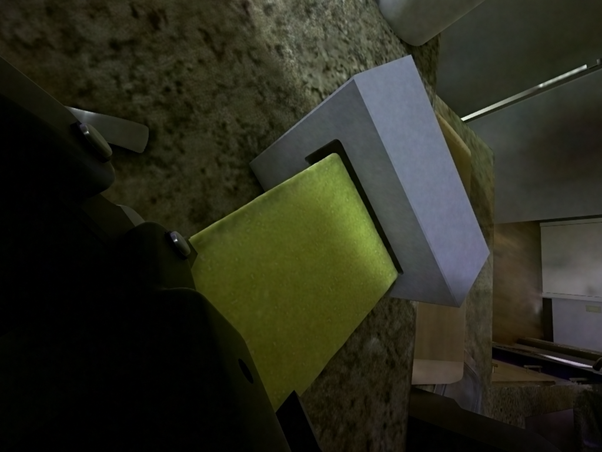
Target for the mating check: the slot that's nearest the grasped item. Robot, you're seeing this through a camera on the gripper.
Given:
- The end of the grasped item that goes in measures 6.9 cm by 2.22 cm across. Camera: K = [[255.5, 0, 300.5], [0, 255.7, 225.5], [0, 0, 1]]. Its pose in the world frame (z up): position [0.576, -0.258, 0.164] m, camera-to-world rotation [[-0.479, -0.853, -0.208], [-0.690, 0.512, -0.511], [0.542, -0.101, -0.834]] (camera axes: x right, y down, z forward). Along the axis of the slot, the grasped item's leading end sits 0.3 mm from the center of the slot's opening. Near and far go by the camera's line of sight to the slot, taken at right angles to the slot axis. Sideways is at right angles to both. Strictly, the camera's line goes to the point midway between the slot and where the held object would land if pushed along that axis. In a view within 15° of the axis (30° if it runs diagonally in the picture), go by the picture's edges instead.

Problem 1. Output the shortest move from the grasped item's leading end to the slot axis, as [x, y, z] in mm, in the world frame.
[2.0, 0.0, -0.7]
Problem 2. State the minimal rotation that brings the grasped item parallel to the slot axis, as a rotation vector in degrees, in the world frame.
[0, 0, 0]
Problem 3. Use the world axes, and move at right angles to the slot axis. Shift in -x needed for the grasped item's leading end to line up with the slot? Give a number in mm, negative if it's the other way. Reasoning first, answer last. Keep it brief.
Move down in the image ≈ -2.2 mm, along [-0.93, 0.00, 0.36]
Move away from the camera ≈ -0.1 mm, along [-0.36, 0.00, -0.93]
x: -2.2 × -0.93 + -0.1 × -0.36 = 2.1 mm
So: -2.1
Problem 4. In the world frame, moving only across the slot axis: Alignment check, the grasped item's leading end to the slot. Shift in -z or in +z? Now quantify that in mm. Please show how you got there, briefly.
Move down in the image ≈ -2.2 mm, along [-0.93, 0.00, 0.36]
Move away from the camera ≈ -0.1 mm, along [-0.36, 0.00, -0.93]
z: -2.2 × 0.36 + -0.1 × -0.93 = -0.7 mm
So: 0.7 mm -z
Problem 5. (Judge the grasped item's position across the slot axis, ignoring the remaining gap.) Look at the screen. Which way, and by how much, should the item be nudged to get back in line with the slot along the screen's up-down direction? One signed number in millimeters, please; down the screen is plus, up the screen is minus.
-2.2 mm
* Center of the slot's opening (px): [353, 215]
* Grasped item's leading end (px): [355, 218]
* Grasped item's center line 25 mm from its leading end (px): [324, 246]
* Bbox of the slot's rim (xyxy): [303, 137, 406, 275]
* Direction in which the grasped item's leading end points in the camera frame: [0.69, -0.52, 0.51]
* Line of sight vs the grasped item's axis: 49°
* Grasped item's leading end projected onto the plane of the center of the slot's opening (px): [356, 218]
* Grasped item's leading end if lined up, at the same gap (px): [353, 215]
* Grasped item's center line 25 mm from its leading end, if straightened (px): [324, 245]
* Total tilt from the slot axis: 0°
